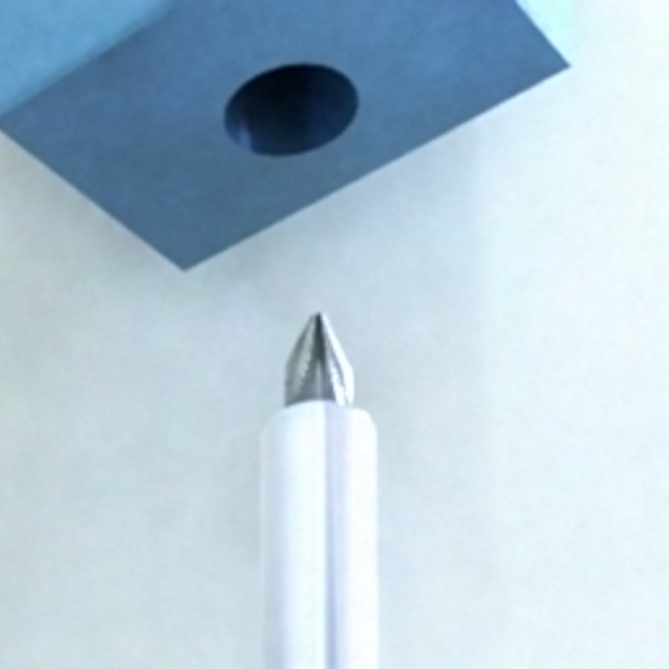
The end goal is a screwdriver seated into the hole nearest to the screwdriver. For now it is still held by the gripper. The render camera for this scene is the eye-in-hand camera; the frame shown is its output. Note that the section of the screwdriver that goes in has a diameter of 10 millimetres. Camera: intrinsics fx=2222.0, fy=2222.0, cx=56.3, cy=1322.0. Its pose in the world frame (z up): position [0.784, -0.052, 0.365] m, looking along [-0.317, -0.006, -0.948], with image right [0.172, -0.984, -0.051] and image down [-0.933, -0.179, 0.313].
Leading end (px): (318, 315)
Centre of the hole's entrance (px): (291, 111)
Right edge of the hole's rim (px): (358, 99)
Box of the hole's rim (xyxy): [223, 63, 358, 156]
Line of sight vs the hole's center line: 54°
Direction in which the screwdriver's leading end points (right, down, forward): [0.02, -0.99, 0.15]
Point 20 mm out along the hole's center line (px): (309, 310)
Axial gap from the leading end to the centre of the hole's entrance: 22 mm
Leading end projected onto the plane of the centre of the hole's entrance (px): (296, 88)
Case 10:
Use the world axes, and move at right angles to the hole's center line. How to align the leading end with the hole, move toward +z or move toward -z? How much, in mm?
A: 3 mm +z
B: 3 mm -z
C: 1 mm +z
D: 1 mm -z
B
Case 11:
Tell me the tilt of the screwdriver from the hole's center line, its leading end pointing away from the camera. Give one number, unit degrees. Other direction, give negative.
1
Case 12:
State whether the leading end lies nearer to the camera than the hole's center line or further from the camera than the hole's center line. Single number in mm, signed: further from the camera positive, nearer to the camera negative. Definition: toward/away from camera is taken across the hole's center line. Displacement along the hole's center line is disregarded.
-3
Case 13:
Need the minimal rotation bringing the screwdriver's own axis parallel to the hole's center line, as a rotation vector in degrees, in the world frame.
[2, 0, 4]
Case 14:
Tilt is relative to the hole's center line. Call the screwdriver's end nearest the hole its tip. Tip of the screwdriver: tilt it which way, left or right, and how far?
5° to the left
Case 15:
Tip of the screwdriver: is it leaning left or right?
Right.
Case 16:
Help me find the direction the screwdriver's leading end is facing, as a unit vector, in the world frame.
[0.88, 0.16, -0.45]
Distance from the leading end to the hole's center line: 3 mm
